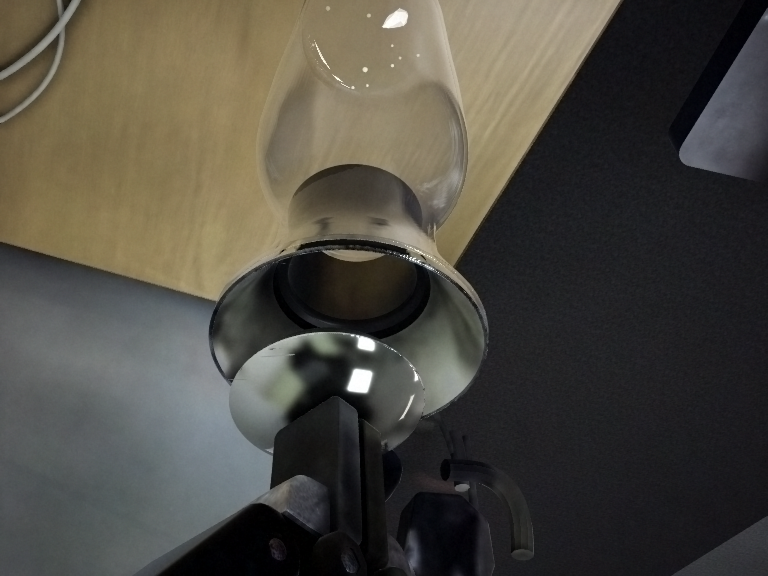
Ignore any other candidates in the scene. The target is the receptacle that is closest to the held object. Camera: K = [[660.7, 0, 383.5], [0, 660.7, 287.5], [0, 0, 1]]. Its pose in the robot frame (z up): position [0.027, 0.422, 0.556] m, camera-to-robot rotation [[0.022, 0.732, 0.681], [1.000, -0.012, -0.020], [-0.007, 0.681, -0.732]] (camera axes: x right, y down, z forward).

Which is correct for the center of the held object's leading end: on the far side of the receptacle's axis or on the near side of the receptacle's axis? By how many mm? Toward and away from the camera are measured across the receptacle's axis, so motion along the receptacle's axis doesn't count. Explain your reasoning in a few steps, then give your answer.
Leading end at (328, 385), receptacle at (349, 352)
Gap along the axis ≈ 17.7 mm
Pushed straight in, it lands at (332, 337)
Its miss has a component of 13.7 px to the near side
Scale that way ≈ 2.3 px/mm
Offset = 13.7 / 2.3 = 6.0 mm
Answer: near side, 6.0 mm
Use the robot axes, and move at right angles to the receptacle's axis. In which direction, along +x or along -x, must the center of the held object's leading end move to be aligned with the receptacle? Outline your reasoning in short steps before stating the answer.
Move right ≈ 5.4 mm, along [0.11, 0.99, 0.00]
Move to the far side ≈ 6.0 mm, along [0.99, -0.11, 0.00]
x: 5.4 × 0.11 + 6.0 × 0.99 = 6.5 mm
Answer: +x
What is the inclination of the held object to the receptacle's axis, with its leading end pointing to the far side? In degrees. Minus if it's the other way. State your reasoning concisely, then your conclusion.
Leading end at (328, 385)
10 mm back along its center line: (328, 413)
If it were straight, that would be at (325, 416)
The difference has a component of 2.3 px to the near side
At about 2.32 px/mm, that's 2.3 / 2.32 = 1.0 mm
Its back end leans asin(1.0 / 10) = 6° that way, so its leading end points to the far side
Answer: 6
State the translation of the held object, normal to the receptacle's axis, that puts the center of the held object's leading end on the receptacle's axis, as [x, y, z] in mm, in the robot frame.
[6.5, 4.7, 0.0]
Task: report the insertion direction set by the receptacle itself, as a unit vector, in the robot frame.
[0.00, 0.00, -1.00]
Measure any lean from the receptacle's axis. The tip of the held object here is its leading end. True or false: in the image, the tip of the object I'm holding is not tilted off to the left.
False
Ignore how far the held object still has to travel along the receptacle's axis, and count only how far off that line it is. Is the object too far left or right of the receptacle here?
left
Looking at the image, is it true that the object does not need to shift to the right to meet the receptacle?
No
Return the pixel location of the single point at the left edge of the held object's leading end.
(245, 384)
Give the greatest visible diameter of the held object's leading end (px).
164 px
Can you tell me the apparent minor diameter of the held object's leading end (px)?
115 px
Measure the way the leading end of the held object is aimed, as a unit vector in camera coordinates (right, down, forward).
[-0.06, -0.61, 0.79]
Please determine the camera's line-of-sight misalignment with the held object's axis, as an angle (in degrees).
46°
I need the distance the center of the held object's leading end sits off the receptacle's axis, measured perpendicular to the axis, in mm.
8.0 mm
